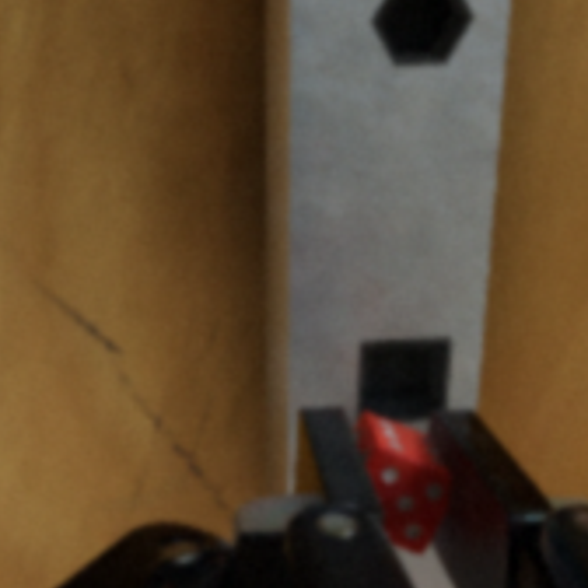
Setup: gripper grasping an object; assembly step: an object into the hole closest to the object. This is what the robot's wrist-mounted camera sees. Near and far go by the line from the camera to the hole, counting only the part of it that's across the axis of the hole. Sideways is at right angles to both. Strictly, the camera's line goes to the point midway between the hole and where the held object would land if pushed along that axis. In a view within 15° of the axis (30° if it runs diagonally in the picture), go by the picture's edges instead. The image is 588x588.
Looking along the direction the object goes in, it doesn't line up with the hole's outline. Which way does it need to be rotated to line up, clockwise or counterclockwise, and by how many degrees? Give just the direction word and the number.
counterclockwise 25
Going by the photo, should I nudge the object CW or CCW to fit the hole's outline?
Nudge it 25° CCW.
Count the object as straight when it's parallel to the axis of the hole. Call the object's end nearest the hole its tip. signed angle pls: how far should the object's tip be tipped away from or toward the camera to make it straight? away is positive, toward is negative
-5°
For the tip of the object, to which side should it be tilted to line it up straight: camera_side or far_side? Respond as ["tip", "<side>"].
["tip", "camera_side"]
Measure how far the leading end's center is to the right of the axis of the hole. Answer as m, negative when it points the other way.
-0.0095
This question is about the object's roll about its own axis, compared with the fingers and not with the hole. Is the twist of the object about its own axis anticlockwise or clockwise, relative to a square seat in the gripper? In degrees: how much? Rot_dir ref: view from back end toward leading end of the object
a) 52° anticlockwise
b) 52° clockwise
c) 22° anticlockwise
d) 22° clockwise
d
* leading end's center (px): (383, 461)
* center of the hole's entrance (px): (404, 381)
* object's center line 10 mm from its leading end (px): (396, 490)
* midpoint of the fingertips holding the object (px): (382, 467)
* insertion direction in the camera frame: [-0.05, -0.36, 0.93]
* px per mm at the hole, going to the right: 5.6
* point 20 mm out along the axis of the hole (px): (436, 435)
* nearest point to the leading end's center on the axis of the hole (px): (436, 436)
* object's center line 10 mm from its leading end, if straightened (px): (399, 494)
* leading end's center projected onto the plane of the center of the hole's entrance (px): (356, 404)
